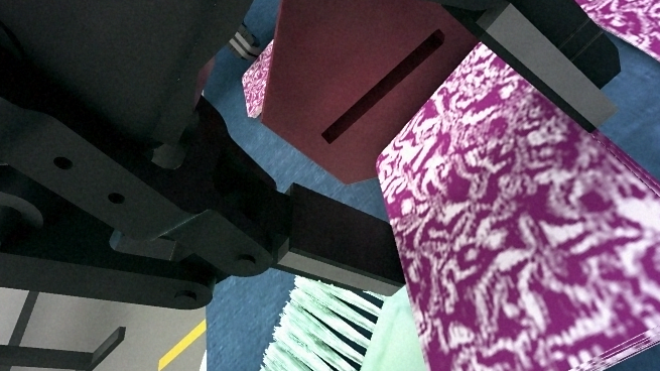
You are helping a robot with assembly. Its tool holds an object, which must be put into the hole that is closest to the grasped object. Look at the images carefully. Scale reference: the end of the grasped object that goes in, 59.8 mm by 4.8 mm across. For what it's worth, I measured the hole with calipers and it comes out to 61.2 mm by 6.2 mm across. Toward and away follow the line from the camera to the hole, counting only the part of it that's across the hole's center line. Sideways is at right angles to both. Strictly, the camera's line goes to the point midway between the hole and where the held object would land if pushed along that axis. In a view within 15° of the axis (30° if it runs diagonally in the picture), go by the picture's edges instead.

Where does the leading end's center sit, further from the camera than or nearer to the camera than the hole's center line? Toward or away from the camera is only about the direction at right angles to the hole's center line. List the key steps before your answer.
Leading end at [427, 107], hole at [379, 90]
Gap along the axis ≈ 15.4 mm
Pushed straight in, it lands at [417, 89]
Its miss has a component of 15.9 px further from the camera
Scale that way ≈ 2.32 px/mm
Offset = 15.9 / 2.32 = 6.9 mm
=> Further

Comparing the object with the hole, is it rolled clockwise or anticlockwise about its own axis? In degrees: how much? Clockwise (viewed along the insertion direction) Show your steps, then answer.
Across its leading end, its midline runs from [380, 161] to [485, 41]
Matched to the hole, that would run from [369, 154] to [495, 52]
So it's rolled about 12° anticlockwise
=> Anticlockwise, 12°

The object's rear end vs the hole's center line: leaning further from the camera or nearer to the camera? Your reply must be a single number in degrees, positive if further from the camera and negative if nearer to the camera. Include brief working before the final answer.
If it were straight, the object would be seen about 32° from end-on
It's seen about 35° from end-on
Its rear end leans 35 - 32 = 3° further from the camera, so its leading end points nearer to the camera
=> 3

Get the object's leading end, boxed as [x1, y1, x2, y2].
[374, 38, 489, 164]

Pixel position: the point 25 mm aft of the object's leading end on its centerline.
[450, 149]

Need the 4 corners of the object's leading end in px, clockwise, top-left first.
[480, 38], [489, 46], [383, 164], [374, 160]

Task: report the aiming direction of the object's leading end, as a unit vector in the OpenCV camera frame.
[-0.12, -0.60, 0.79]

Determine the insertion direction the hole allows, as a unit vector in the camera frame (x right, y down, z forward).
[-0.11, -0.57, 0.82]

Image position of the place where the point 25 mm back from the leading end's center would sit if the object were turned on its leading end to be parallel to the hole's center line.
[450, 145]
